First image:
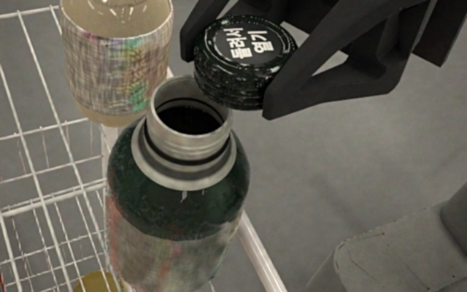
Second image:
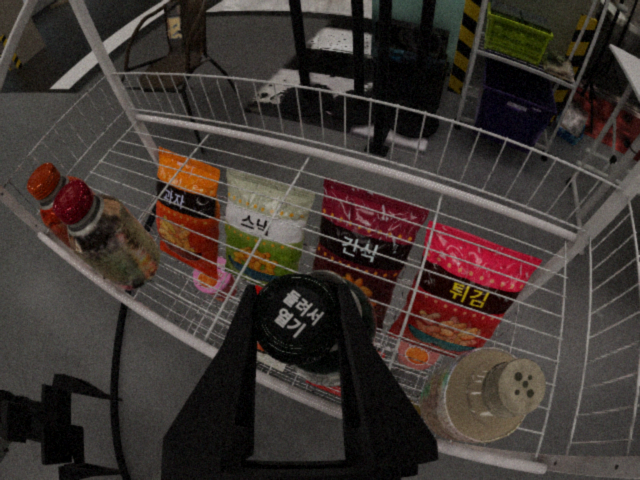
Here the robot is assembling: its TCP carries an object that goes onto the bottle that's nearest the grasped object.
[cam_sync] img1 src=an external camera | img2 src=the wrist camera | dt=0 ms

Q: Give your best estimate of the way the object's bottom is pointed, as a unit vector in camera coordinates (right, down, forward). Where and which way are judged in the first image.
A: [-0.09, 0.66, 0.74]

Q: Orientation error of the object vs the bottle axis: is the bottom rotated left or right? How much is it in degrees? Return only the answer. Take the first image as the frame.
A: right, 6°

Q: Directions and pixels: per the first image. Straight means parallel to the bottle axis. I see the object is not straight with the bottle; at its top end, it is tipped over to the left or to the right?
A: It is tipped to the left.

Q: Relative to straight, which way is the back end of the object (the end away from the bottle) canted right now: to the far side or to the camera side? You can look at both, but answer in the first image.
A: Far side

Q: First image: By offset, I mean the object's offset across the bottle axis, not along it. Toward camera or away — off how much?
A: 9.2 mm away from the camera.

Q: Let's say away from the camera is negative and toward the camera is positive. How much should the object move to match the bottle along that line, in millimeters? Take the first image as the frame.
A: +9.2 mm

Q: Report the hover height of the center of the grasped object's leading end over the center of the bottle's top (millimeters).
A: 12.2 mm

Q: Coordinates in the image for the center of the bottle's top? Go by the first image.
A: [192, 104]

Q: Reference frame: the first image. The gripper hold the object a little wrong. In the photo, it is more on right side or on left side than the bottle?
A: Right side

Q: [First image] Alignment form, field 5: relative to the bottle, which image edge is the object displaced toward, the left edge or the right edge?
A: Right edge

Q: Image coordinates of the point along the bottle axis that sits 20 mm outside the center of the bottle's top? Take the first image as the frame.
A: [199, 68]

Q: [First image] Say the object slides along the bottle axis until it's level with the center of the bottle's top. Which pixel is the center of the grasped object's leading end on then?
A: [237, 97]

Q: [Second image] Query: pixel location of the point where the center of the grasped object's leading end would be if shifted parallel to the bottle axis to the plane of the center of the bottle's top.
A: [300, 330]

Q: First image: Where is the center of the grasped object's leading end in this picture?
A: [243, 76]

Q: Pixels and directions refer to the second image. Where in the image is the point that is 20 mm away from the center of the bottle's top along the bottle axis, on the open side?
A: [316, 282]

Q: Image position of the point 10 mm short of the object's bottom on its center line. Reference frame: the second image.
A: [296, 317]

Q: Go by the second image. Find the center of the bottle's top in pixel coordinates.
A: [319, 298]

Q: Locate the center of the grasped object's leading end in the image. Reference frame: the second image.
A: [296, 323]

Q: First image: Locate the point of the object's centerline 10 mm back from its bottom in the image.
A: [246, 55]
